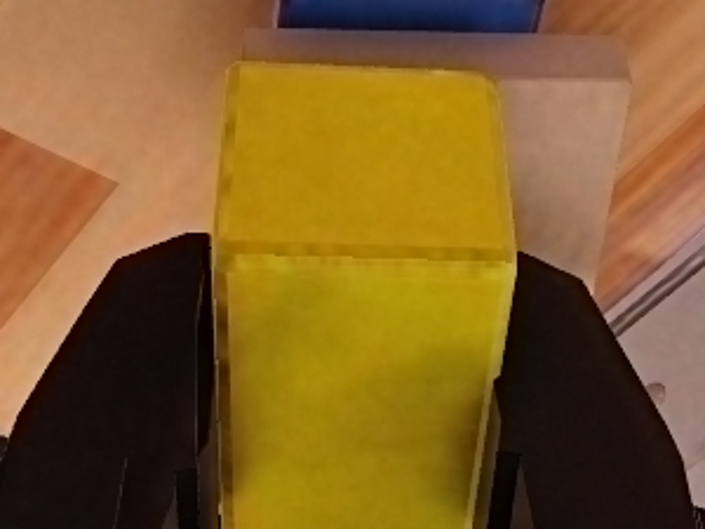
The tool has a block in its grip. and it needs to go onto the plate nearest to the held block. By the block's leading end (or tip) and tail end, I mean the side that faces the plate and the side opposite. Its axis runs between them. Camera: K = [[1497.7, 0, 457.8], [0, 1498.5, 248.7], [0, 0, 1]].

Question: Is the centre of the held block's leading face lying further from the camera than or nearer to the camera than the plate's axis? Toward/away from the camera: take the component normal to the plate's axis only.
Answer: further

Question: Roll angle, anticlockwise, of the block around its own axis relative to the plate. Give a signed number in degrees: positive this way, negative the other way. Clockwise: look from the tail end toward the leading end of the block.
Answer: -1

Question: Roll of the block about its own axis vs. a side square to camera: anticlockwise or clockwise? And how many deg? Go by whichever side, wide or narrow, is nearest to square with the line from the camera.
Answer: clockwise, 2 degrees

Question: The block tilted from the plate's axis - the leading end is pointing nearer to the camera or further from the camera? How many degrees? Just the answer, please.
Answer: further, 1 degree

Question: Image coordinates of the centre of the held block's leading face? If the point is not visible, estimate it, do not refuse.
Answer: (353, 266)

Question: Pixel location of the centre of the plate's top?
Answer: (428, 227)

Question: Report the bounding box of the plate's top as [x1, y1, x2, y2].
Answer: [236, 73, 638, 352]

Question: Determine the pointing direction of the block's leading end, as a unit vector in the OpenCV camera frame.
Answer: [-0.05, -0.70, 0.71]

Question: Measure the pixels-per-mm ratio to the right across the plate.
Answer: 8.4

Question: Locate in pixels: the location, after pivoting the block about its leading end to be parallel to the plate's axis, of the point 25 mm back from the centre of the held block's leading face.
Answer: (354, 437)

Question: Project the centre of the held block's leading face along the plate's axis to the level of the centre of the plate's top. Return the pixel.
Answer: (352, 237)

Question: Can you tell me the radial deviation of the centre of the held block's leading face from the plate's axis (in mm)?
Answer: 9.1 mm
